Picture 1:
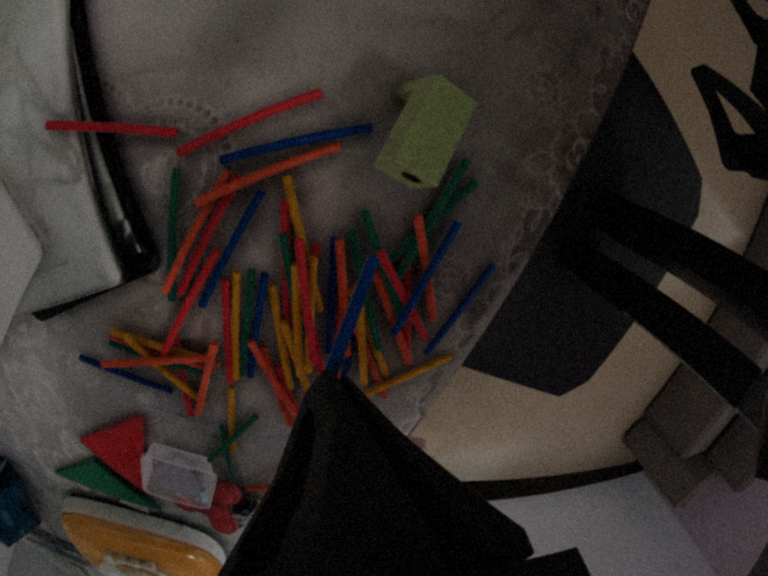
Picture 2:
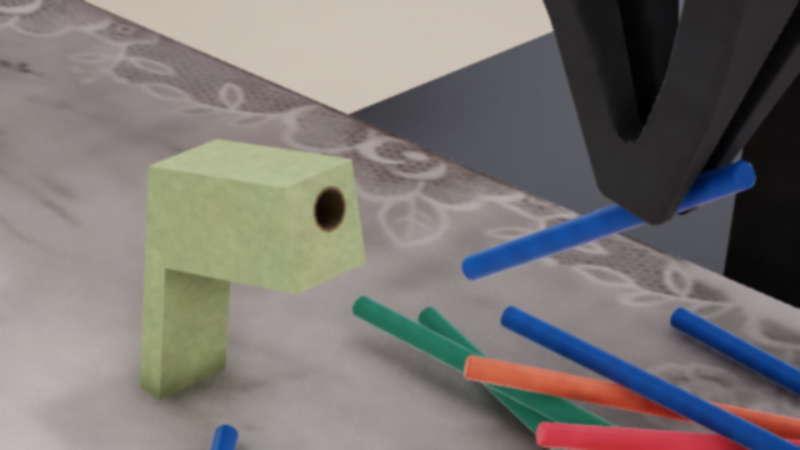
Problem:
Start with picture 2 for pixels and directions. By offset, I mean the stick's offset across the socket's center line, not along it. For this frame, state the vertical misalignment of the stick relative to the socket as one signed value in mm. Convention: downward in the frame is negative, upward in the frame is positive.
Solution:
-6.4 mm
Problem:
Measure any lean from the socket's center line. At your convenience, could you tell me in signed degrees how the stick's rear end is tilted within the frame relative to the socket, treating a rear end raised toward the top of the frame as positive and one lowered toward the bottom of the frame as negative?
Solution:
+18°
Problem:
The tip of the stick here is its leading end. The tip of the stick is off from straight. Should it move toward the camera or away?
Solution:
toward
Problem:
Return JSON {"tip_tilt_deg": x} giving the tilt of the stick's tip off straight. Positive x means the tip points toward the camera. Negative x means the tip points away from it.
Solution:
{"tip_tilt_deg": -13}
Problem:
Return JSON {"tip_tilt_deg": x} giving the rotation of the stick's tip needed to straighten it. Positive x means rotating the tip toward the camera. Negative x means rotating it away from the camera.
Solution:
{"tip_tilt_deg": 13}
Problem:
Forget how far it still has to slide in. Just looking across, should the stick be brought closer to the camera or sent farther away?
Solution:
closer
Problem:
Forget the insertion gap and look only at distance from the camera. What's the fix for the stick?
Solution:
Move it toward the camera.
